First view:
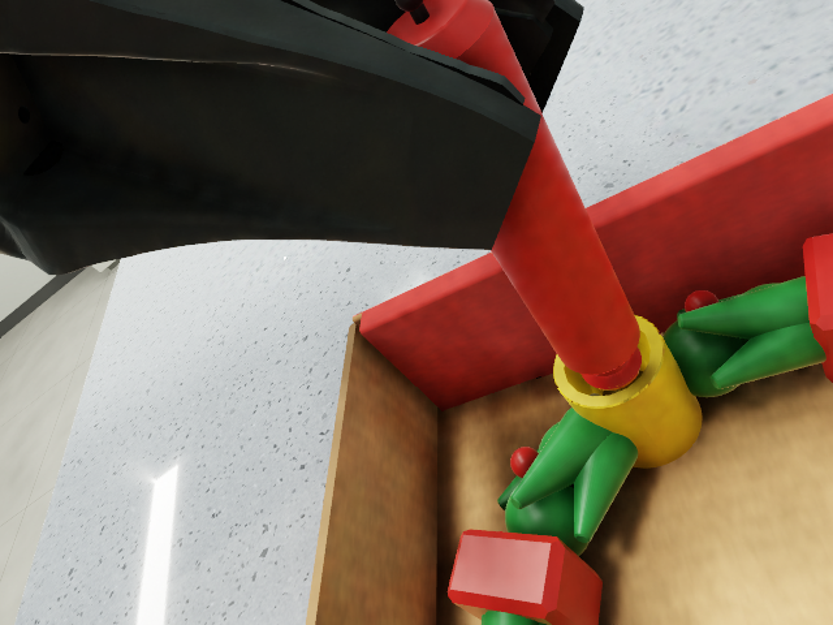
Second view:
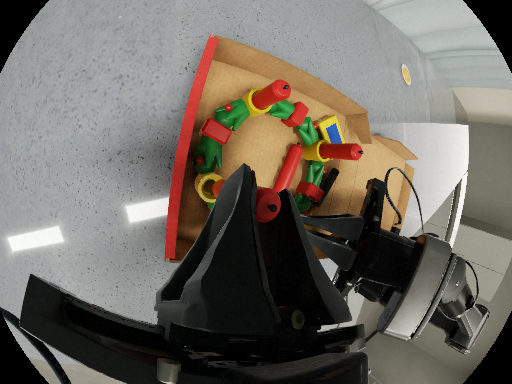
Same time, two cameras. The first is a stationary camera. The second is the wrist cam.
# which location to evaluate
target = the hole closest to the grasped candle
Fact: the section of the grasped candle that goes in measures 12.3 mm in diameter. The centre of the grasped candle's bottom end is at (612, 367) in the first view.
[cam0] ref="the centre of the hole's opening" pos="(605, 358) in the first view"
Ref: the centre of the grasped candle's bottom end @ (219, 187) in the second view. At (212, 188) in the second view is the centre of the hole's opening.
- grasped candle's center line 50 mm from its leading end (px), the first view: (516, 191)
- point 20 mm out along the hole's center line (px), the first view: (567, 300)
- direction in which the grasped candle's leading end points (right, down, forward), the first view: [0.50, 0.59, 0.64]
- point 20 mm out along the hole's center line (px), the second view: (217, 193)
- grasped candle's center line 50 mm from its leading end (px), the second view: (243, 197)
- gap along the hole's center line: 2.4 mm
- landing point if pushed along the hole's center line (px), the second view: (218, 187)
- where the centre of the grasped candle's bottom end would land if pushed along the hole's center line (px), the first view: (617, 373)

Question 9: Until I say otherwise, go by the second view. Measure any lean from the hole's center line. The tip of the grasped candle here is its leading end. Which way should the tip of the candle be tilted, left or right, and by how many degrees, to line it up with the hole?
Right, 3.3 degrees

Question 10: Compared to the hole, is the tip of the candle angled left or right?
Left.

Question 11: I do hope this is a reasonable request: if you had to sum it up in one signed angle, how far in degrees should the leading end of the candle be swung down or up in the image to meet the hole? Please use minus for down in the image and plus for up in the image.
+3.3°

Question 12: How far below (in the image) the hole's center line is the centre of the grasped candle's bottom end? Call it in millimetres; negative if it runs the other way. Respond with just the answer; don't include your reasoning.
-0.4

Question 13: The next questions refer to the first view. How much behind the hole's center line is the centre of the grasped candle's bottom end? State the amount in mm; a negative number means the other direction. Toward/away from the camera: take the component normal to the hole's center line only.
-5.0
